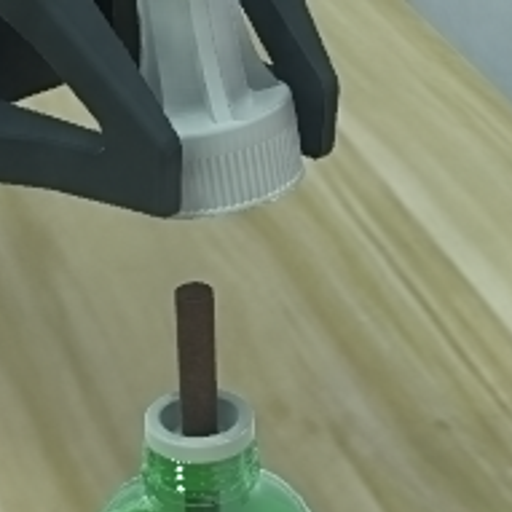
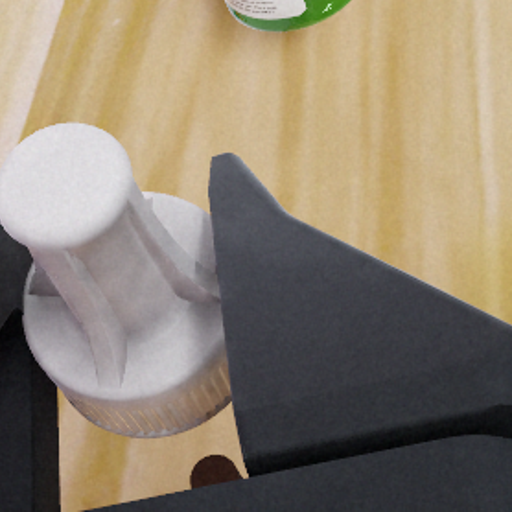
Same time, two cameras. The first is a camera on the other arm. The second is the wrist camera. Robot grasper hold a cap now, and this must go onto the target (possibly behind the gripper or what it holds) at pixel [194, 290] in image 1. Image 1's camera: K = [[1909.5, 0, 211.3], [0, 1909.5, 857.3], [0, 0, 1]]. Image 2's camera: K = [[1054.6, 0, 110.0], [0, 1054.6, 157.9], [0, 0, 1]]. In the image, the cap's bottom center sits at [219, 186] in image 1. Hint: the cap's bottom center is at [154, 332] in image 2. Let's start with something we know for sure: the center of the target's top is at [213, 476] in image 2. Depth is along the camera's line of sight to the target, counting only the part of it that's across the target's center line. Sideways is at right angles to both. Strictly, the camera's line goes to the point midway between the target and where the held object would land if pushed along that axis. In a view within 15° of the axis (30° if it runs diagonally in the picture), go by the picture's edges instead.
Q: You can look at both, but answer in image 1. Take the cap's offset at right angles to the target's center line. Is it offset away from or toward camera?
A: Toward

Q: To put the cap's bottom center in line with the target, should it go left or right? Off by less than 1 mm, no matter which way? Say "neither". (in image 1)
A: left

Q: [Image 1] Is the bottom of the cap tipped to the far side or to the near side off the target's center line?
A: near side

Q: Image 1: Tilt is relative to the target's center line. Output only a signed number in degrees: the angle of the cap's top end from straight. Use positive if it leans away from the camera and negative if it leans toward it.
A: 7

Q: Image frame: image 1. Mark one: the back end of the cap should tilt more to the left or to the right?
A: right
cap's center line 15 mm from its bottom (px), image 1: [203, 97]
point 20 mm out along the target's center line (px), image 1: [189, 184]
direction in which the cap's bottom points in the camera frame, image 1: [0.18, 0.78, 0.60]
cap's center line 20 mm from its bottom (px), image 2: [113, 266]
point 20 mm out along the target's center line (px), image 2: [168, 409]
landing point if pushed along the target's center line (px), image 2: [205, 414]
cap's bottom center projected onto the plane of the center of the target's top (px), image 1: [223, 312]
